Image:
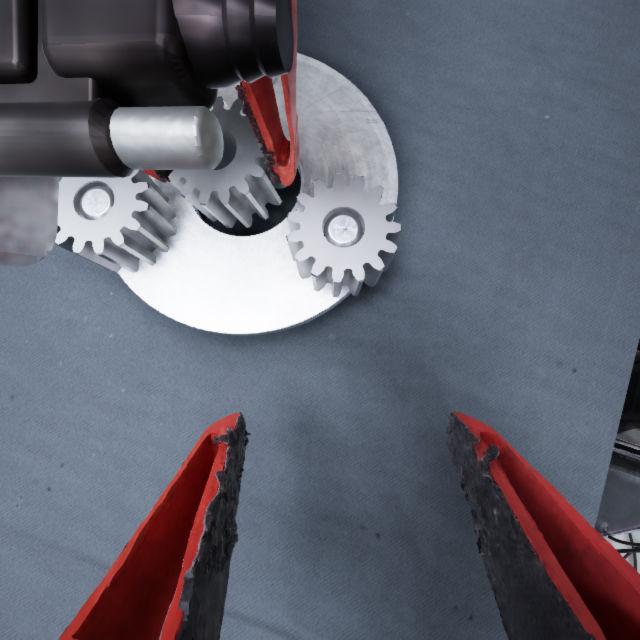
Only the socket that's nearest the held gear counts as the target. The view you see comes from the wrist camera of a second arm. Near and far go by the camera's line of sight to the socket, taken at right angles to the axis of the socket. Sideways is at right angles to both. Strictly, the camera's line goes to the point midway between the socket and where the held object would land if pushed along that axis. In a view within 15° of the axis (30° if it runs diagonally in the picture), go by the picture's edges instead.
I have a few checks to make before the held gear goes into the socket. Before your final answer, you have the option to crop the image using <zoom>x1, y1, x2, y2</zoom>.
<zoom>140, 90, 350, 300</zoom>
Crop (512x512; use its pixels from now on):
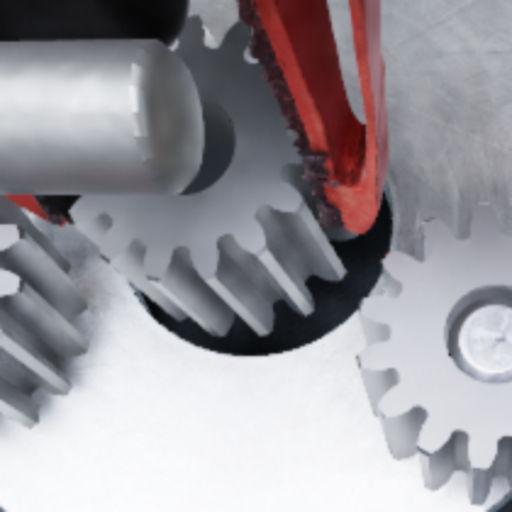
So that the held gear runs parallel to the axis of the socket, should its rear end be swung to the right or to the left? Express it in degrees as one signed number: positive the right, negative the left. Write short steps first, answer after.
Leading end at (246, 223)
10 mm back along its center line: (225, 196)
If it were straight, that would be at (232, 193)
The difference has a component of 7.6 px to the left
At about 5.96 px/mm, that's 7.6 / 5.96 = 1.3 mm
Its rear end leans asin(1.3 / 10) = 7° that way, so its leading end points to the right
=> 7
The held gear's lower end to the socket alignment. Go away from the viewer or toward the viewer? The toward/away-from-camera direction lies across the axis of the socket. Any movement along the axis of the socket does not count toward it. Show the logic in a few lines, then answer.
Leading end at (246, 223), socket at (254, 223)
Gap along the axis ≈ 4.0 mm
Pushed straight in, it lands at (251, 234)
Its miss has a component of 8.9 px toward the viewer
Scale that way ≈ 5.08 px/mm
Offset = 8.9 / 5.08 = 1.8 mm
=> away
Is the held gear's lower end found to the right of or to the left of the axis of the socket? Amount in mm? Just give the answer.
1.5 mm left
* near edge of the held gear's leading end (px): (292, 326)
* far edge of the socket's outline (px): (202, 108)
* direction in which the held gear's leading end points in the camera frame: [0.14, 0.09, 0.99]
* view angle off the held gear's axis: 32°
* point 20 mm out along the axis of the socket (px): (227, 160)
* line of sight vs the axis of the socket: 31°
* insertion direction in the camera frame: [0.02, 0.14, 0.99]
